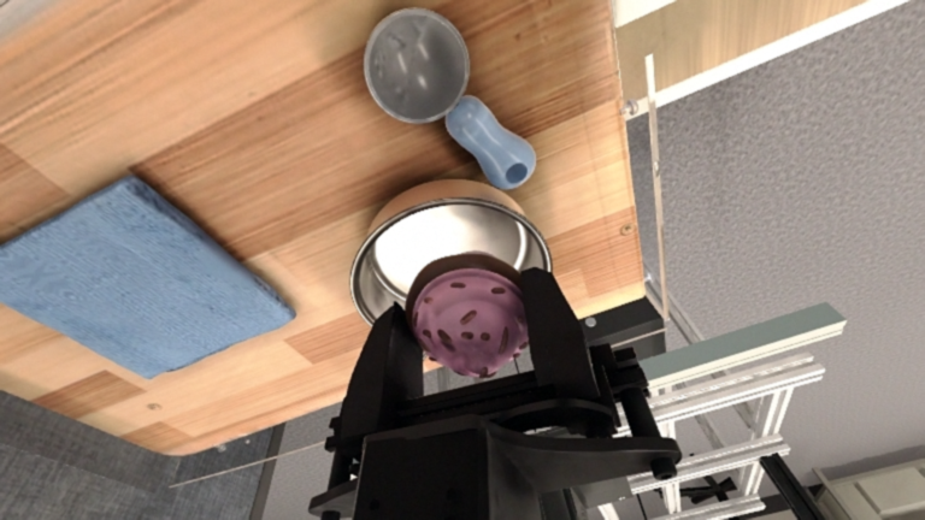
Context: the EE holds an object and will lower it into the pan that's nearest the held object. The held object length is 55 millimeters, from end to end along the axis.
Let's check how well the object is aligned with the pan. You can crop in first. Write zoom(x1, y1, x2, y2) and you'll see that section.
zoom(310, 30, 700, 420)
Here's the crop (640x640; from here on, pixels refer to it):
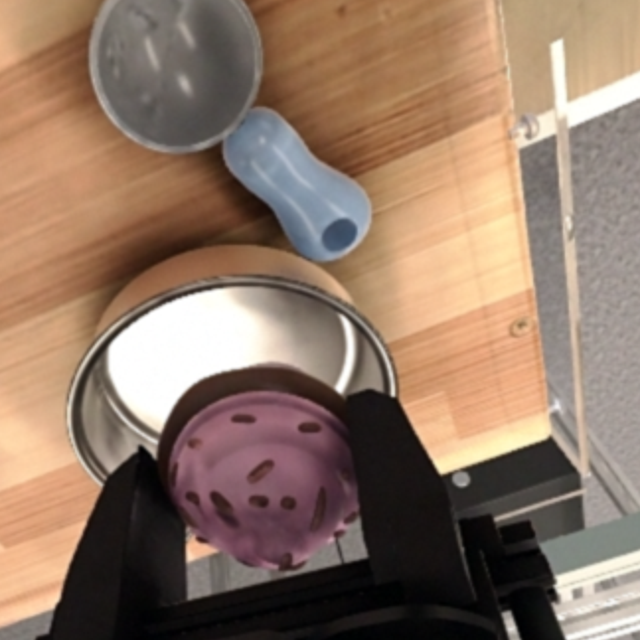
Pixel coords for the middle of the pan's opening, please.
(239, 420)
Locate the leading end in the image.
(272, 409)
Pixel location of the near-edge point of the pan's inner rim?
(214, 290)
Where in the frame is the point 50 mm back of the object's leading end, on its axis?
(259, 533)
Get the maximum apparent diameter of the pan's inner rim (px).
307 px
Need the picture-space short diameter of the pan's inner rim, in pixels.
226 px
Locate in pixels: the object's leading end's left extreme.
(217, 414)
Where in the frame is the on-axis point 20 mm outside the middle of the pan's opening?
(246, 470)
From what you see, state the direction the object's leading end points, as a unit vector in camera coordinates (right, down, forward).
[0.09, -0.45, 0.89]
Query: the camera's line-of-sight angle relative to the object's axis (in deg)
30 degrees
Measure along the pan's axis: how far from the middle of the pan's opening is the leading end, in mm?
10.0 mm
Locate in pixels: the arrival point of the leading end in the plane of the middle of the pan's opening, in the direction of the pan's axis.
(267, 385)
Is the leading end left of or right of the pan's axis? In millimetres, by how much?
Right, 9.8 mm
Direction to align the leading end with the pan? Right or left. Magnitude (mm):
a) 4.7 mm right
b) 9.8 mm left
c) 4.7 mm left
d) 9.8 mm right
b
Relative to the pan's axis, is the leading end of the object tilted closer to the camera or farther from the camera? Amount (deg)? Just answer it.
Farther, 14 degrees
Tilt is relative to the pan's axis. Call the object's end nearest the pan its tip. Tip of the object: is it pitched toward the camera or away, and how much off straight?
Away, 14°
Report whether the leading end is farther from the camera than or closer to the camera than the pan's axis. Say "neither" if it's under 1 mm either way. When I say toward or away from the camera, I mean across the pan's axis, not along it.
Closer
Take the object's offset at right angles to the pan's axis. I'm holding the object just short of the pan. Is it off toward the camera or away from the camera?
It's off toward the camera.
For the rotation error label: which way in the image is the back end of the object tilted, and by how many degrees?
Left, 9°
